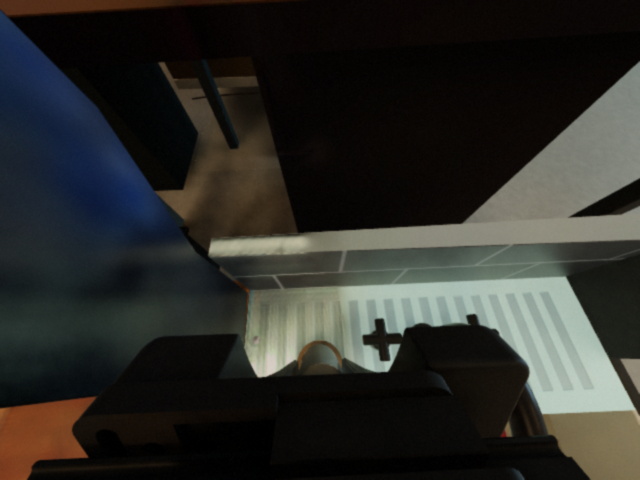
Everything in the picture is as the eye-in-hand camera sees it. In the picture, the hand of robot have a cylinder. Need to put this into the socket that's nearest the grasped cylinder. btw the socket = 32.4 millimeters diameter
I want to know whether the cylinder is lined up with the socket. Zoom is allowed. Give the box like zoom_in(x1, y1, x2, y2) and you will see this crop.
zoom_in(280, 330, 380, 430)
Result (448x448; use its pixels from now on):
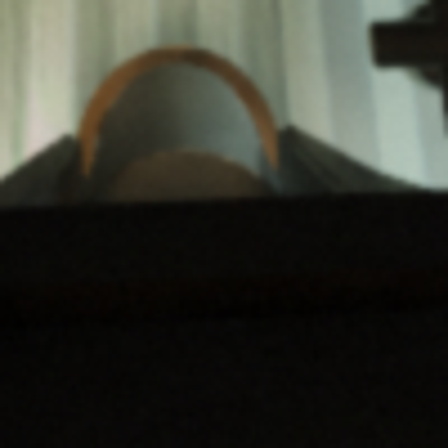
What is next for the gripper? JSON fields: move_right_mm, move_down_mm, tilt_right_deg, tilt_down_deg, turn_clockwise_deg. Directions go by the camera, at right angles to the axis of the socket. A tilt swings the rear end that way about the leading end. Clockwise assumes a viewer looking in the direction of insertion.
{"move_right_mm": 0.0, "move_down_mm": 2.5, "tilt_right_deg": -1, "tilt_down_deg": -7, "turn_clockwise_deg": 0}
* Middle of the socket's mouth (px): [177, 159]
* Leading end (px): [177, 146]
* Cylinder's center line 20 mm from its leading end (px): [178, 168]
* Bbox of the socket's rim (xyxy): [93, 66, 260, 258]
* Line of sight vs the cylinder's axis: 10°
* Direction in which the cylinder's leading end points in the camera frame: [-0.01, 0.32, 0.95]
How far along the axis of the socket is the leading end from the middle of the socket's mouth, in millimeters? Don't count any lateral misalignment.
Hard to tell from nearly end-on: about 0 to 24 mm. A look from the side would settle it.
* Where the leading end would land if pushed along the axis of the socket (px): [177, 145]
